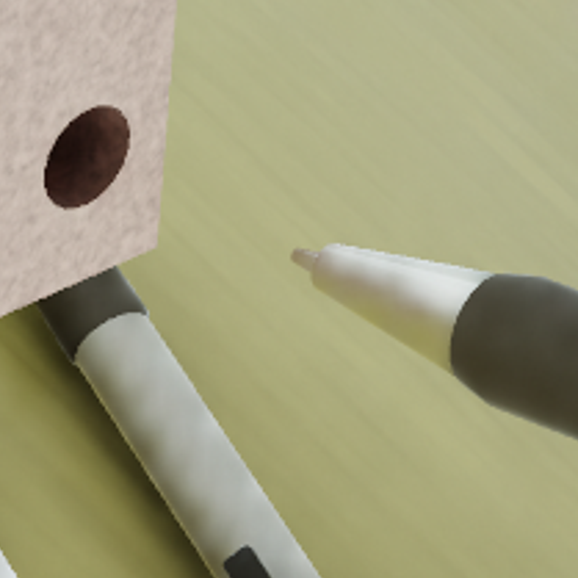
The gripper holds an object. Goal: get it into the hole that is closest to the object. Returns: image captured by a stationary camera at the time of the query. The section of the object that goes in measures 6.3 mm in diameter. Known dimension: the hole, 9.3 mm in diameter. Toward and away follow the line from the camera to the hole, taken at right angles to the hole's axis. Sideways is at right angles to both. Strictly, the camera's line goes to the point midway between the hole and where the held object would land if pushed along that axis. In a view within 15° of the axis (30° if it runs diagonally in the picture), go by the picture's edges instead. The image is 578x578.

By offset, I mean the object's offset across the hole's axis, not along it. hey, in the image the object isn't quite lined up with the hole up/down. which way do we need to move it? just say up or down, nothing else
down
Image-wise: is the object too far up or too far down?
Too far up
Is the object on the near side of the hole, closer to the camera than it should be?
Yes
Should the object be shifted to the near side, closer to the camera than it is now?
No
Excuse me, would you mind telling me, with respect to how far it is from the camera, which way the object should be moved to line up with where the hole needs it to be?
Farther from the camera
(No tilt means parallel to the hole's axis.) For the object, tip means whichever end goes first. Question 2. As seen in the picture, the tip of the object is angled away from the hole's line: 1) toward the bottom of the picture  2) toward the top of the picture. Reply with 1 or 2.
1
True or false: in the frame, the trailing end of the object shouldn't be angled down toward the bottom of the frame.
False
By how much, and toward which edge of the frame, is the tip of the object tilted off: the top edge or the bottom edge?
8.7° toward the bottom edge
